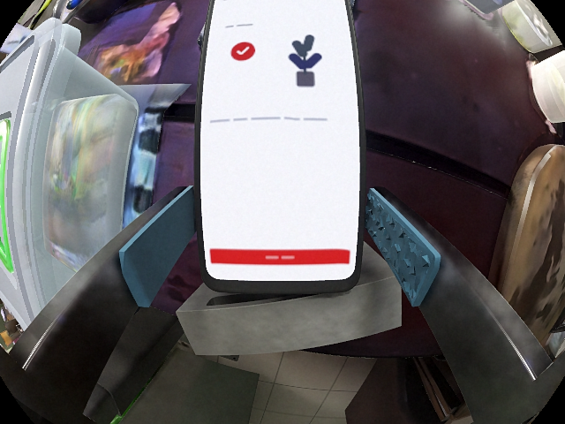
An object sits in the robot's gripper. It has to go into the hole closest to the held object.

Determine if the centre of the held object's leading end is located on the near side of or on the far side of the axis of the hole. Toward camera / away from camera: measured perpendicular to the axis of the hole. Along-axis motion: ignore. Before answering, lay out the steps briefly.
Leading end at (280,291), hole at (271,293)
Gap along the axis ≈ 6.6 mm
Pushed straight in, it lands at (283,303)
Its miss has a component of 11.9 px to the near side
Scale that way ≈ 0.88 px/mm
Offset = 11.9 / 0.88 = 13.5 mm
So: Near side
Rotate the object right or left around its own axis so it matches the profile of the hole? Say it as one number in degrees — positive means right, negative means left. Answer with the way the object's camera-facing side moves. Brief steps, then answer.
Across its leading end, its midline runs from (212,288) to (349,289)
Matched to the hole, that would run from (213,286) to (350,290)
So it's rolled about 4° right
So: -4
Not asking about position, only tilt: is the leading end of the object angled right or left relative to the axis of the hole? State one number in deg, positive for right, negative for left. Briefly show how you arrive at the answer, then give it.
Leading end at (280,291)
50 mm back along its center line: (279,183)
If it were straight, that would be at (254,186)
The difference has a component of 24.4 px right
At about 2.34 px/mm, that's 24.4 / 2.34 = 10.4 mm
Its back end leans asin(10.4 / 50) = 12° that way, so its leading end points left
So: -12
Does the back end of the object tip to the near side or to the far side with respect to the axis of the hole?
Near side
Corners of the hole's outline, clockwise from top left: (212,296), (340,276), (343,284), (205,306)
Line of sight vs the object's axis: 62°
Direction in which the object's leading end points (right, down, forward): [0.00, 0.99, 0.14]
